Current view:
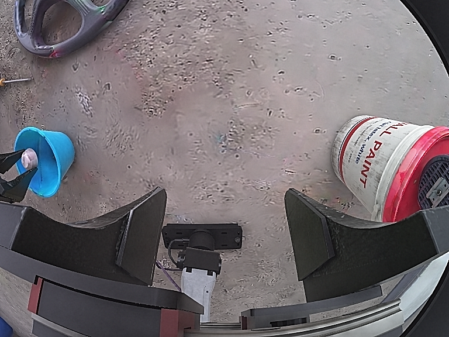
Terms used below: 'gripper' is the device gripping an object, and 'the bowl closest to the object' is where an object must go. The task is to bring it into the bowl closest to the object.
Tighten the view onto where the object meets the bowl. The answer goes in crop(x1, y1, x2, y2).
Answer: crop(0, 100, 130, 230)
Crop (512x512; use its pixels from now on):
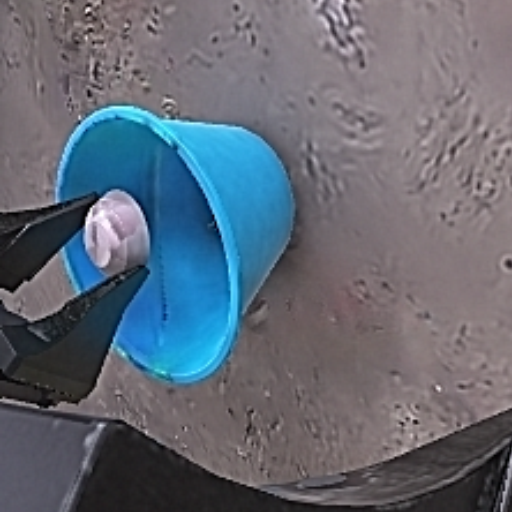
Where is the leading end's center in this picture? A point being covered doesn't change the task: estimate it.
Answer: x=123, y=233
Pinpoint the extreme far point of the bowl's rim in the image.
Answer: x=96, y=273
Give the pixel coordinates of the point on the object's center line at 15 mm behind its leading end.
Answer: x=105, y=240
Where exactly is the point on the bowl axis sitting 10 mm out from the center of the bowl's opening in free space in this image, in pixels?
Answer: x=142, y=249
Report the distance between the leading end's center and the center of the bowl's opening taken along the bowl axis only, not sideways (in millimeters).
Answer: 13
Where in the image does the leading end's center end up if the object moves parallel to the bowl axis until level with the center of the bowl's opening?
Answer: x=137, y=226
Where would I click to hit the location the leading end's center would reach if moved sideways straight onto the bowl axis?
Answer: x=139, y=251
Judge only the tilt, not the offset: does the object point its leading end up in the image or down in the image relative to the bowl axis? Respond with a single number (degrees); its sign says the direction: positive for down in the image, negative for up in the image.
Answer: +4
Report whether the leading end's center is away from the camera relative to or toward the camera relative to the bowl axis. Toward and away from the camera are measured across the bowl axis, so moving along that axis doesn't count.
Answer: away
